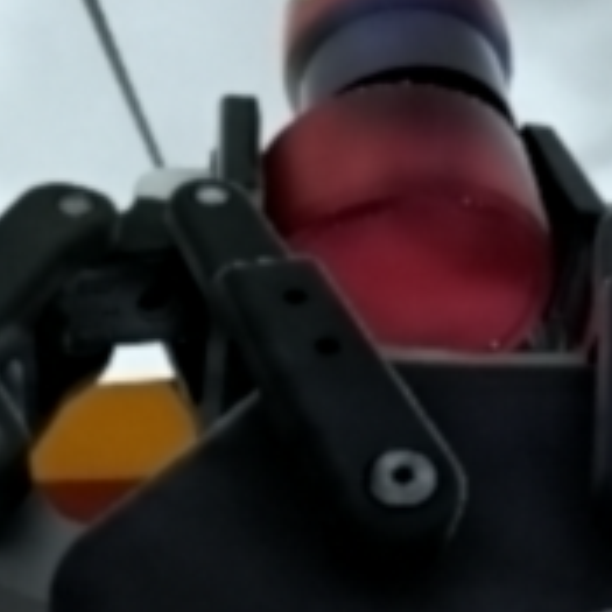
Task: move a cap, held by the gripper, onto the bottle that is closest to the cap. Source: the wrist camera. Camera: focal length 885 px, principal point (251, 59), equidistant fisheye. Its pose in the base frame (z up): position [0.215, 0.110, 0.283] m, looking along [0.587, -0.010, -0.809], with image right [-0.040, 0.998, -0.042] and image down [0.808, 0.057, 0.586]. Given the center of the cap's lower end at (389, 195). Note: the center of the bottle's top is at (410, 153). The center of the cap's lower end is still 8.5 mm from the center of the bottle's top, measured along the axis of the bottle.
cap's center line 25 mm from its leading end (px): (399, 296)
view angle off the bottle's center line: 42 degrees
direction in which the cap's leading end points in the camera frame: [0.05, -0.55, 0.84]
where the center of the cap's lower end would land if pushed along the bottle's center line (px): (386, 164)
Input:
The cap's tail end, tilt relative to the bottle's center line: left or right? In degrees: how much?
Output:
0 degrees
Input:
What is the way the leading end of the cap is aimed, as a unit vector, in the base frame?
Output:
[0.05, 0.01, -1.00]
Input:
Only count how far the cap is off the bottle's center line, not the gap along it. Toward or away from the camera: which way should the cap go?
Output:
Toward the camera
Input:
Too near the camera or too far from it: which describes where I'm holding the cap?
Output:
Too far from it.
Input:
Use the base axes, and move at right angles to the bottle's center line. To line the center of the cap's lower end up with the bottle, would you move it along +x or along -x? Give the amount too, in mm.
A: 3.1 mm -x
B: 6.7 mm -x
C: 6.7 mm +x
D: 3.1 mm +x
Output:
A
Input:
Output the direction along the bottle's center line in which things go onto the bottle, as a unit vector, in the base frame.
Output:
[0.00, 0.00, -1.00]
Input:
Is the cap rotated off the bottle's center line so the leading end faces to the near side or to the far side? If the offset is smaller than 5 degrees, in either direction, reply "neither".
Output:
neither
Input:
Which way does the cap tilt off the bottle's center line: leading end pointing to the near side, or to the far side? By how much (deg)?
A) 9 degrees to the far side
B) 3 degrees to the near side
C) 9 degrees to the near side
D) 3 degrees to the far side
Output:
D
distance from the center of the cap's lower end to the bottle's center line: 5.2 mm
